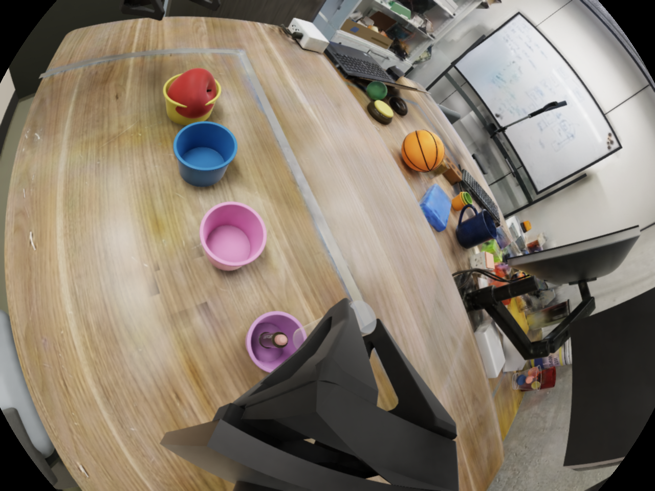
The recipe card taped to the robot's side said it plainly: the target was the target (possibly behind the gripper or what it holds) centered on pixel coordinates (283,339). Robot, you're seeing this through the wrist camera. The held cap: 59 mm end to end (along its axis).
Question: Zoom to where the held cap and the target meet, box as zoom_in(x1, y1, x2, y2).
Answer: zoom_in(250, 290, 350, 390)
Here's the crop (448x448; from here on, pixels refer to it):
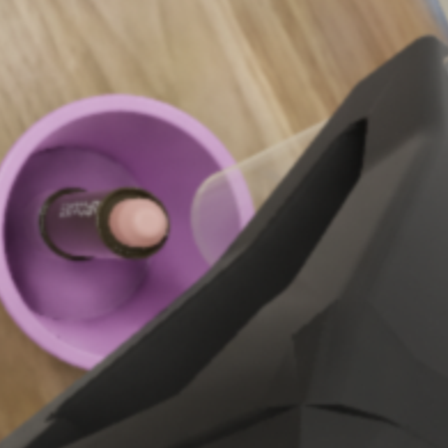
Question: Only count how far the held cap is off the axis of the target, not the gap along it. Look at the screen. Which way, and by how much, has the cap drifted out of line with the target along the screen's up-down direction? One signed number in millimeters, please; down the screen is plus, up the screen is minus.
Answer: +1 mm
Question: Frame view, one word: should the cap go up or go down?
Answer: up
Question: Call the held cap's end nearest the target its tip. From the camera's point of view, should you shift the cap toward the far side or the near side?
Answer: The far side
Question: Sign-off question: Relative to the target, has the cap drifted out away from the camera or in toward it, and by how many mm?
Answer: In toward the camera, 3 mm
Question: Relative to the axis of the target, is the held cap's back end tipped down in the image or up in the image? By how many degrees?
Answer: up, 10°
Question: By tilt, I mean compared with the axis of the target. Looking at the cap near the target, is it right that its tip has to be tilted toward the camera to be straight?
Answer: No
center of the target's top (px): [149, 222]
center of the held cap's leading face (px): [248, 227]
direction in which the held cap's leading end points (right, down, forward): [-0.57, 0.48, 0.66]
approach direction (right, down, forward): [-0.49, 0.34, 0.80]
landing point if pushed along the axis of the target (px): [135, 229]
